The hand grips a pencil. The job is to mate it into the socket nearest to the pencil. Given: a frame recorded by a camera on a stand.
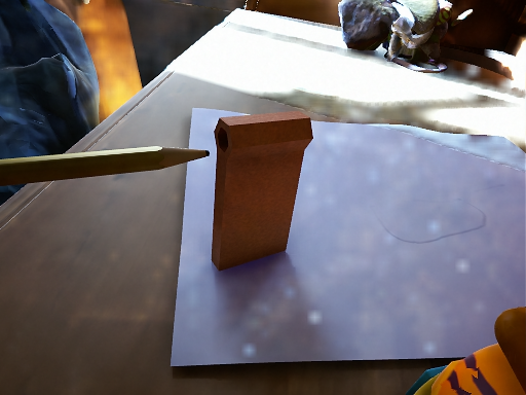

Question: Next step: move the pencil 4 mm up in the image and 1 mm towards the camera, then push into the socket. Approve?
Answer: No. Tilt the pencil's back end 10° towards the camera, pivoting on its leading end. Then make that move, and slide it straight in.
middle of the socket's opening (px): (222, 139)
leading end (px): (209, 153)
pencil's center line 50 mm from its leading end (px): (43, 169)
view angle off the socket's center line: 65°
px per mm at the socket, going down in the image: 3.0
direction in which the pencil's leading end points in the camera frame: [0.93, -0.13, 0.34]
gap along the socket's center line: 5 mm
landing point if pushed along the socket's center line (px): (223, 151)
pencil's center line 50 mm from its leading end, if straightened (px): (42, 175)
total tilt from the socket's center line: 10°
